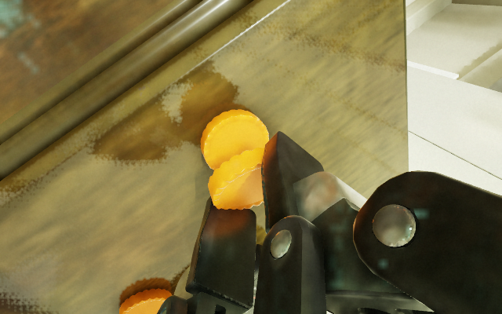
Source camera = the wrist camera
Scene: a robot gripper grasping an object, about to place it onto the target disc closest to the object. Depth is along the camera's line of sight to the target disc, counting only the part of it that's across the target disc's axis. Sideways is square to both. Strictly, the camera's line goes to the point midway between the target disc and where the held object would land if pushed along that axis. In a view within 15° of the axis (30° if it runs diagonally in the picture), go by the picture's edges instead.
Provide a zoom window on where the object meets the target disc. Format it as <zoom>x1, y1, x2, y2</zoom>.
<zoom>180, 70, 350, 240</zoom>
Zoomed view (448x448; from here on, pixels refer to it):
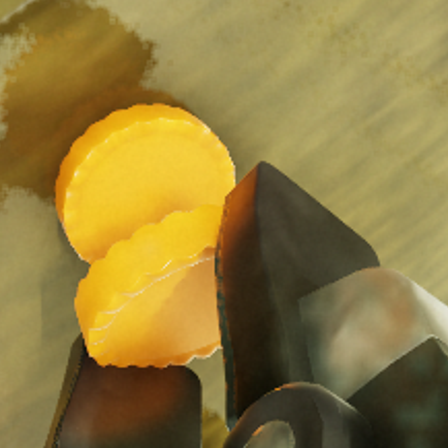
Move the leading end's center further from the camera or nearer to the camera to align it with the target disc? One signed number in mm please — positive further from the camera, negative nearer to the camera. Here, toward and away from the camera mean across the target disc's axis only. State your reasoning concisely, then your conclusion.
Leading end at (183, 273), target disc at (153, 204)
Gap along the axis ≈ 23.2 mm
Pushed straight on, it lands at (133, 194)
Its miss has a component of 19.3 px nearer to the camera
Scale that way ≈ 4.71 px/mm
Offset = 19.3 / 4.71 = 4.1 mm
So: 4.1
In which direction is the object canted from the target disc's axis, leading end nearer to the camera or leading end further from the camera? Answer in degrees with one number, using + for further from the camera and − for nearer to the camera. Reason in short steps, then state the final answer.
Leading end at (183, 273)
10 mm back along its center line: (209, 334)
If it were straight, that would be at (211, 318)
The difference has a component of 15.1 px further from the camera
At about 5.03 px/mm, that's 15.1 / 5.03 = 3.0 mm
Its rear end leans asin(3.0 / 10) = 17° that way, so its leading end points nearer to the camera
So: -17
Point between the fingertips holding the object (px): (211, 291)
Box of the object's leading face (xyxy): [73, 199, 285, 333]
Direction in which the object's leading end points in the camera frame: [-0.35, -0.77, 0.53]
